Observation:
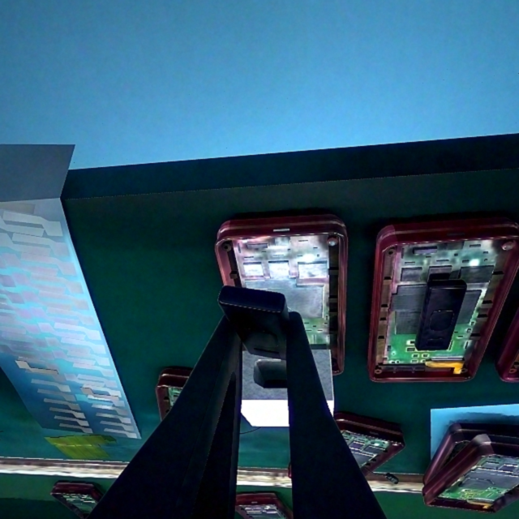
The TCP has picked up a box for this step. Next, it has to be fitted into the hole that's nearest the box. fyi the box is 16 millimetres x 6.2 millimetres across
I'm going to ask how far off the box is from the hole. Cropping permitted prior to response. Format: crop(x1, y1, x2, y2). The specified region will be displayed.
crop(170, 240, 360, 430)
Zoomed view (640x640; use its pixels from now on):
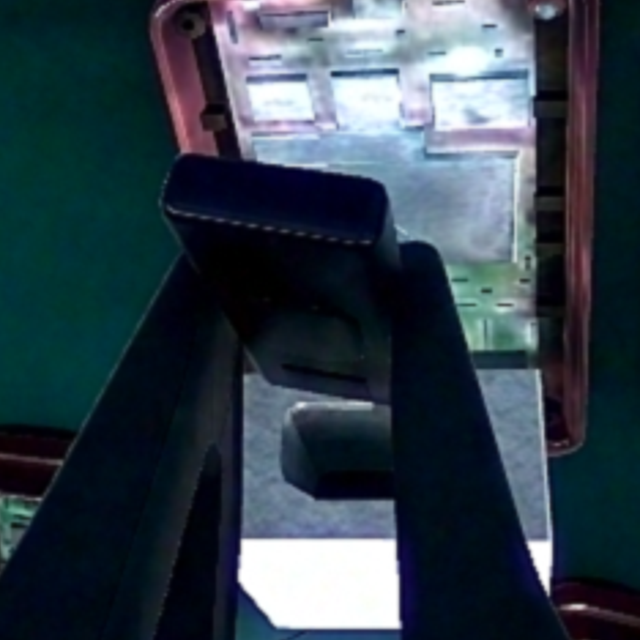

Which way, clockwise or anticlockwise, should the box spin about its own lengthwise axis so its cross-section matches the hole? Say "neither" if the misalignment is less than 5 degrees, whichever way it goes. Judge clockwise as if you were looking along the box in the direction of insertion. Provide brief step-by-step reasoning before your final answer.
Across its leading end, its midline runs from (265, 360) to (421, 387)
Matched to the hole, that would run from (264, 374) to (422, 372)
So it's rolled about 11° clockwise
Answer: Anticlockwise

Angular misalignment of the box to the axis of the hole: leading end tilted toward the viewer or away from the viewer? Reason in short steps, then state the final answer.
If it were straight, the box would be seen about 22° from end-on
It's seen about 16° from end-on
Its back end leans 22 - 16 = 6° toward the viewer, so its leading end points away from the viewer
Answer: Away

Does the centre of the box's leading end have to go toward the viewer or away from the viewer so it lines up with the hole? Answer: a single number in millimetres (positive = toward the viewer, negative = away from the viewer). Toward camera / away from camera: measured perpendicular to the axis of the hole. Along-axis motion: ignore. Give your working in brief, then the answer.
Leading end at (342, 373), hole at (370, 449)
Gap along the axis ≈ 23.5 mm
Pushed straight in, it lands at (366, 447)
Its miss has a component of 3.3 px away from the viewer
Scale that way ≈ 8.6 px/mm
Offset = 3.3 / 8.6 = 0.4 mm
Answer: 0.4

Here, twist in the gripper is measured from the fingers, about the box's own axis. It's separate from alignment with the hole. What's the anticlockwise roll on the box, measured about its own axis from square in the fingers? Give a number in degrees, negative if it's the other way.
-11

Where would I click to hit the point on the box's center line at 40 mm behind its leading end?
(283, 225)

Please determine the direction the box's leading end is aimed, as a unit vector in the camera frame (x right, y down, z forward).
[0.14, 0.48, 0.86]

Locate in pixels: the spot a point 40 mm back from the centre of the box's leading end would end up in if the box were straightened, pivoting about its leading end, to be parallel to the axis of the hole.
(277, 177)
